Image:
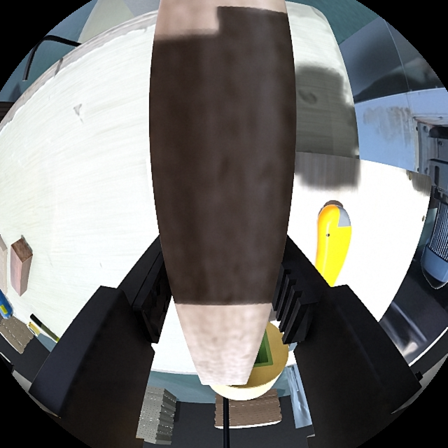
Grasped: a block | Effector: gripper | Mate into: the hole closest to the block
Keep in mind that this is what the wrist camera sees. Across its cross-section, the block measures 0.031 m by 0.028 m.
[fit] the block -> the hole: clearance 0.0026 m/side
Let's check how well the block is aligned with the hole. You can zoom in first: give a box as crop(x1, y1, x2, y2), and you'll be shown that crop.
crop(120, 248, 320, 448)
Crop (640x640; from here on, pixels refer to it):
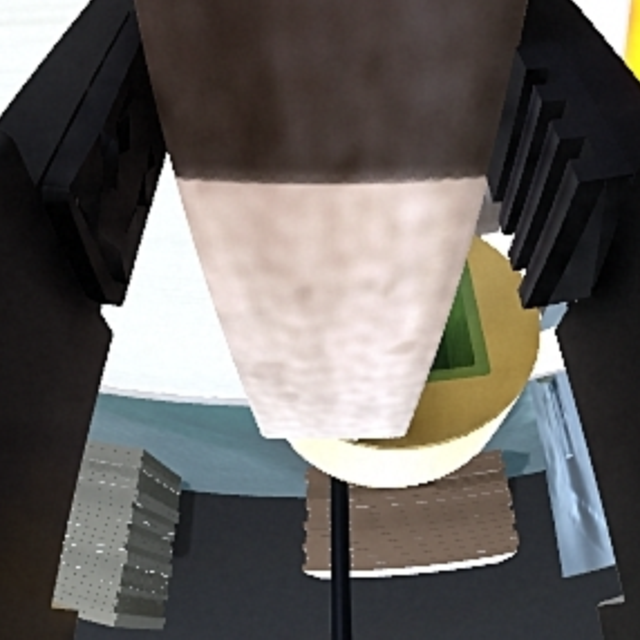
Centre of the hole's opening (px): [399, 320]
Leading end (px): [333, 386]
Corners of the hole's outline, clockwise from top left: [330, 274], [456, 267], [475, 365], [331, 376]
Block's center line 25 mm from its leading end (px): [333, 346]
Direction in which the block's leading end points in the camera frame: [0.00, 0.92, 0.40]
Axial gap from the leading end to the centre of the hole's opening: 9.5 mm
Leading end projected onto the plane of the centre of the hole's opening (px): [334, 400]

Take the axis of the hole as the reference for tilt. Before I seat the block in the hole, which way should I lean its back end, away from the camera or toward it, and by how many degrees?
Away from the camera, by 2 degrees.

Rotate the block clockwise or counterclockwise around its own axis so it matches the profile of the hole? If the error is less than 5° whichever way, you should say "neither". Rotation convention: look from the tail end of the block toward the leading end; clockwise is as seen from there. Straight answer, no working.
neither

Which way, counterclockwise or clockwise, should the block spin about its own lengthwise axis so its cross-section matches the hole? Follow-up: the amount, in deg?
0°

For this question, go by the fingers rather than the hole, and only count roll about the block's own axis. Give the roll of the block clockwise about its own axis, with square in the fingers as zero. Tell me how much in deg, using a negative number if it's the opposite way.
0

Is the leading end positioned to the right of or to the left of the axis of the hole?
Left

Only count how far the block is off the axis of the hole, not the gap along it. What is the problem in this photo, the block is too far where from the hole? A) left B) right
A

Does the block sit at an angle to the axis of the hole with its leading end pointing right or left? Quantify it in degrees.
1° left

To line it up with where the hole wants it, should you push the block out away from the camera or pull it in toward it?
Push out

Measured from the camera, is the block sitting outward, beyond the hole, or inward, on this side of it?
Inward
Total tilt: 2°
